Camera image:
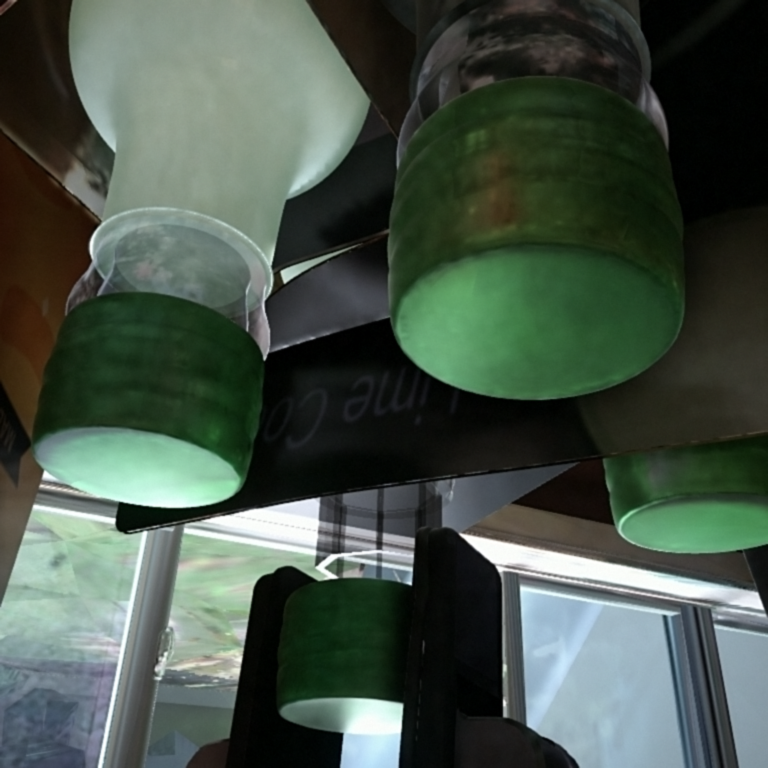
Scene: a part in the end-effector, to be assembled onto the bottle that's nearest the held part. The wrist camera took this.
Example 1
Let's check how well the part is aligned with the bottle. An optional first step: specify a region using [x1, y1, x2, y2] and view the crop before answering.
[270, 510, 520, 760]
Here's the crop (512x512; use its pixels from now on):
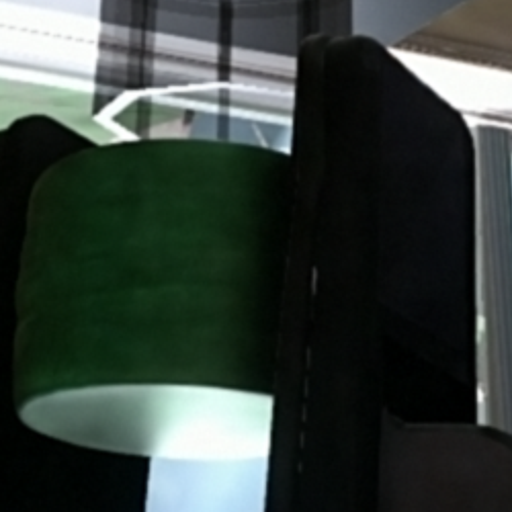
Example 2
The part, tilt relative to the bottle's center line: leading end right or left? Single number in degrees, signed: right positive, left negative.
0
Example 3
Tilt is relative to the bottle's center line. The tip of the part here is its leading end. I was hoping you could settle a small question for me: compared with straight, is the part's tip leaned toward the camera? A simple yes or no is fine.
No
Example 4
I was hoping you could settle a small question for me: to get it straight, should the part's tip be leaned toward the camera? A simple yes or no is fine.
Yes
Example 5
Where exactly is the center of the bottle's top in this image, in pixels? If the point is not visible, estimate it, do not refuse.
(222, 123)
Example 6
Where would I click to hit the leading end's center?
(192, 193)
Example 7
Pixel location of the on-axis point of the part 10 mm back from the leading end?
(186, 321)
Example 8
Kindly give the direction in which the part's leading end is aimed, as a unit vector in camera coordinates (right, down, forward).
[0.03, -0.81, 0.59]
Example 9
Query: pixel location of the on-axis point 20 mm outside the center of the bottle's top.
(211, 385)
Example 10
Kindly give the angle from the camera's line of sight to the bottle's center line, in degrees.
74
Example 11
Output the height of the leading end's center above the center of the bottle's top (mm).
5.6
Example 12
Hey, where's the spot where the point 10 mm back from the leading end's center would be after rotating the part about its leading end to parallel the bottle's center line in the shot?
(186, 324)
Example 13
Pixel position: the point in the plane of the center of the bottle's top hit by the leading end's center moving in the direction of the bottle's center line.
(196, 123)
